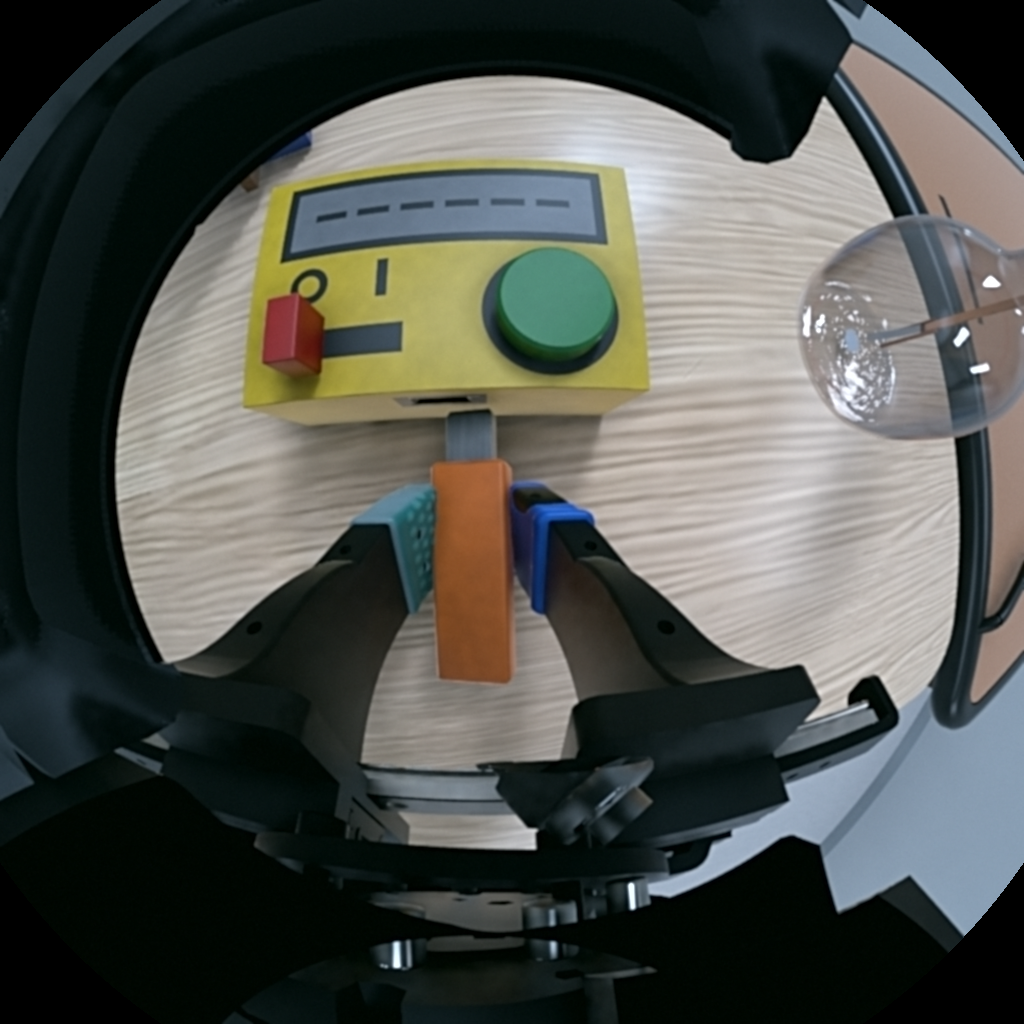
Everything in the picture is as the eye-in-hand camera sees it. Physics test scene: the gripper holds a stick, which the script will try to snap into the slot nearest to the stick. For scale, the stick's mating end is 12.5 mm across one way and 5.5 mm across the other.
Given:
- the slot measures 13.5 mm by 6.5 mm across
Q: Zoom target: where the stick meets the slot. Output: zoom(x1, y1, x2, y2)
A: zoom(360, 370, 570, 580)
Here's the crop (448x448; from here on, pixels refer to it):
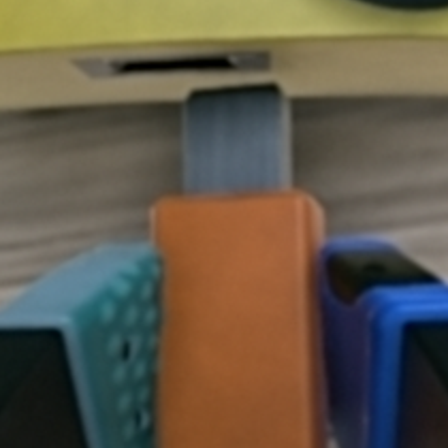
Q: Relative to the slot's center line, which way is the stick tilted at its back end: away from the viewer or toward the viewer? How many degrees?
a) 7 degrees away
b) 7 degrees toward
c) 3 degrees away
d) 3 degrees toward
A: b
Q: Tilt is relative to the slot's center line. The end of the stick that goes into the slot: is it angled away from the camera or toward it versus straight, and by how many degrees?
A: Away from the camera, 7°
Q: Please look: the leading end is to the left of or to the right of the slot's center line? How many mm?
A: right, 7.8 mm
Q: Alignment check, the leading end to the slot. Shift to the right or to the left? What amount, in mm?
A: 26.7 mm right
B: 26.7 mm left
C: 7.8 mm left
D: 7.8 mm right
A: C
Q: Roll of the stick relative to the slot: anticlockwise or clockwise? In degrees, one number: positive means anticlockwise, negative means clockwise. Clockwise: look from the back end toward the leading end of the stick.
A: +14
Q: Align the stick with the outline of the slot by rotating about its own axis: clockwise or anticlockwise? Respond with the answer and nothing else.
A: clockwise
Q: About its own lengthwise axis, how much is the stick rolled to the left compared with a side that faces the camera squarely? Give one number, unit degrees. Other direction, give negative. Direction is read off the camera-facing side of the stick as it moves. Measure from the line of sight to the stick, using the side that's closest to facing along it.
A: +16
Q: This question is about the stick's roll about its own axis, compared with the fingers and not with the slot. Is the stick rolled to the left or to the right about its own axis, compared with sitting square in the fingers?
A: left
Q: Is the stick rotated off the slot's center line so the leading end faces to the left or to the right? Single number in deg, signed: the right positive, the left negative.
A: +1
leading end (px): (237, 88)
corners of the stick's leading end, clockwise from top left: (183, 87), (280, 78), (290, 90), (197, 98)
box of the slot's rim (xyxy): [110, 57, 234, 73]
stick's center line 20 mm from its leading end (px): (238, 246)
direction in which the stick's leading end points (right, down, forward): [-0.02, -1.00, 0.04]
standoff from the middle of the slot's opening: 3.0 mm
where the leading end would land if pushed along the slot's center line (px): (236, 65)
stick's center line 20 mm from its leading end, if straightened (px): (240, 246)
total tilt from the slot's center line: 7 degrees
